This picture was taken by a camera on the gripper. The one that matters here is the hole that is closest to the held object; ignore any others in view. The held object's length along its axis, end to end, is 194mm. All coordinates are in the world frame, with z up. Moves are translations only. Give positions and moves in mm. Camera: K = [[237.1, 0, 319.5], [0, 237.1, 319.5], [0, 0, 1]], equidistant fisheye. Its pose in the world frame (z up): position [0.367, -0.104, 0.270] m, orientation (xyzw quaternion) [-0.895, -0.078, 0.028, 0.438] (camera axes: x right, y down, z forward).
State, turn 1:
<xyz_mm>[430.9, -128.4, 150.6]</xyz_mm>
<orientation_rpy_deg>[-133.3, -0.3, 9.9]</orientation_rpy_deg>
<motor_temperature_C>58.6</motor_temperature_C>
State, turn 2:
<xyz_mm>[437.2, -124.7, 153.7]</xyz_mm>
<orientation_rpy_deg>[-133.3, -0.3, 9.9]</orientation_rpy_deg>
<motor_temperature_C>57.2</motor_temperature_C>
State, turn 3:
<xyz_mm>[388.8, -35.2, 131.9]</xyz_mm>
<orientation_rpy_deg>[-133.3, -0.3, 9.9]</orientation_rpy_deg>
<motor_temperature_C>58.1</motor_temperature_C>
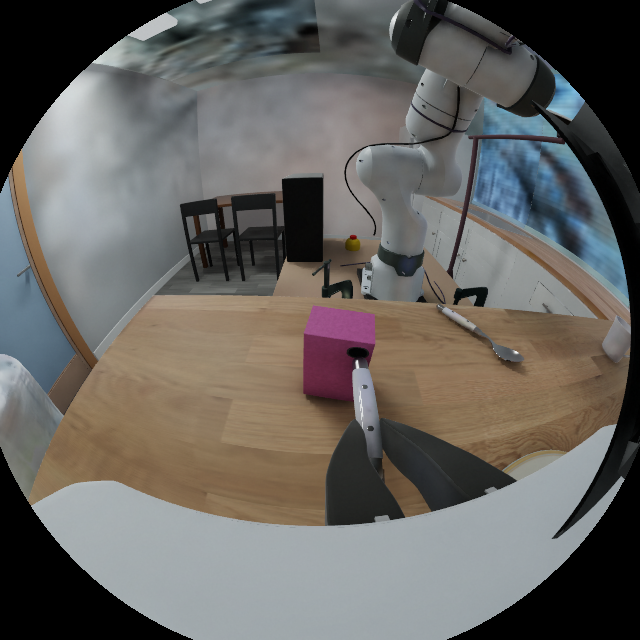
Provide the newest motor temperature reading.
58.1 C
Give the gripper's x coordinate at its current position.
388.8
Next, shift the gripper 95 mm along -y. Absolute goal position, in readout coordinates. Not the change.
[388.8, -130.2, 131.9]
